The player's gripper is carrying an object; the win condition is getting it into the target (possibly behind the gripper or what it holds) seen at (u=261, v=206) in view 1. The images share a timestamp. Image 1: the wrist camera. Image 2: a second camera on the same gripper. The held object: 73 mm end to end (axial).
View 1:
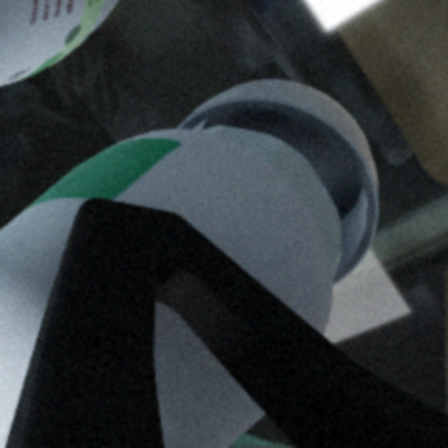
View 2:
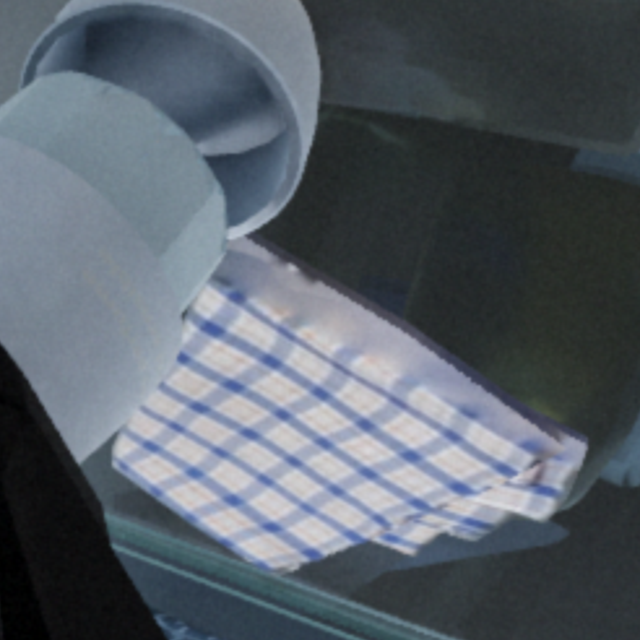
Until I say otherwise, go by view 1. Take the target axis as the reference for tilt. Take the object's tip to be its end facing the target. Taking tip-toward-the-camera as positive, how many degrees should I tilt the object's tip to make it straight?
4 degrees
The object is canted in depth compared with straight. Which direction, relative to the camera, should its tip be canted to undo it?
Toward the camera
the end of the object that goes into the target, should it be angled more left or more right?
left
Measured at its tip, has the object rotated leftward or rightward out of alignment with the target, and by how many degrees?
Rightward, 12°
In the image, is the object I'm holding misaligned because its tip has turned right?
Yes
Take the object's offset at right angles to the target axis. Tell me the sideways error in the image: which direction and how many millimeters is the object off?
Left, 3 mm
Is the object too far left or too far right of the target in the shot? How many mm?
Left, 3 mm
